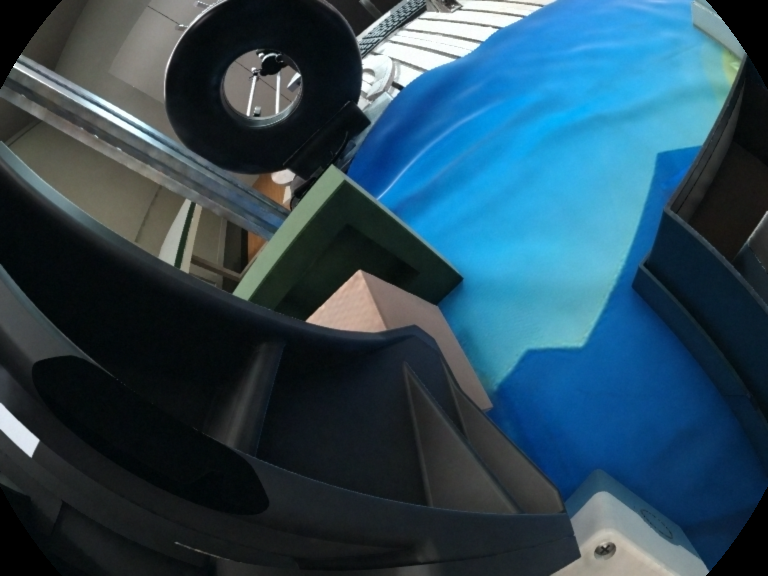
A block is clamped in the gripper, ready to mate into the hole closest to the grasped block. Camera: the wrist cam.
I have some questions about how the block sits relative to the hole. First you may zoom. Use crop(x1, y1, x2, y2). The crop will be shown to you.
crop(150, 120, 470, 440)
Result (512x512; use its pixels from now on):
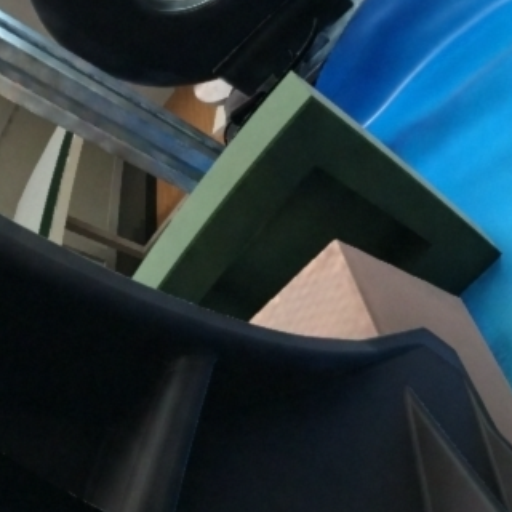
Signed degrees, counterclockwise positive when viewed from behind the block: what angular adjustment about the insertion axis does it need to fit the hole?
-2
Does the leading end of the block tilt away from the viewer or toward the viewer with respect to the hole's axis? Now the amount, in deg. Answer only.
5° toward
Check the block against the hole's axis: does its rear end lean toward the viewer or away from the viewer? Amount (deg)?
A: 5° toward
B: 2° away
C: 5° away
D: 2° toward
C
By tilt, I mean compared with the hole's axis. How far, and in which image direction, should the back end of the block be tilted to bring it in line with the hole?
4° to the right
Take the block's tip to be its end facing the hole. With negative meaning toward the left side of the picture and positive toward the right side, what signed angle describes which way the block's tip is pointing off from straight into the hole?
+4°
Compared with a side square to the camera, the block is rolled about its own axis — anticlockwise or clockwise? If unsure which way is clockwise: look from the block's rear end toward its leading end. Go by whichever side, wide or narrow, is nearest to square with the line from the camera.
Anticlockwise
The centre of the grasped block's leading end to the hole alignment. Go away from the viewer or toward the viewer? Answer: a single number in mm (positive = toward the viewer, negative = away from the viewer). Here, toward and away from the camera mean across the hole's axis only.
0.4
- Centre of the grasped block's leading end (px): (337, 332)
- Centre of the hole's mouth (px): (320, 274)
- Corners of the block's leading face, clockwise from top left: (200, 368), (335, 237), (461, 298), (339, 389)
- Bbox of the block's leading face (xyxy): [200, 237, 461, 389]
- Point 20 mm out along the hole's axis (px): (343, 319)
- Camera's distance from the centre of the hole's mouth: 15.5 cm
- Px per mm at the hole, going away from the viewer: 2.0
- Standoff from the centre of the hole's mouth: 23.1 mm
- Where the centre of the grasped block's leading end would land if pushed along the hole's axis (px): (311, 279)
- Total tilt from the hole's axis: 7°
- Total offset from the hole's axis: 3.4 mm
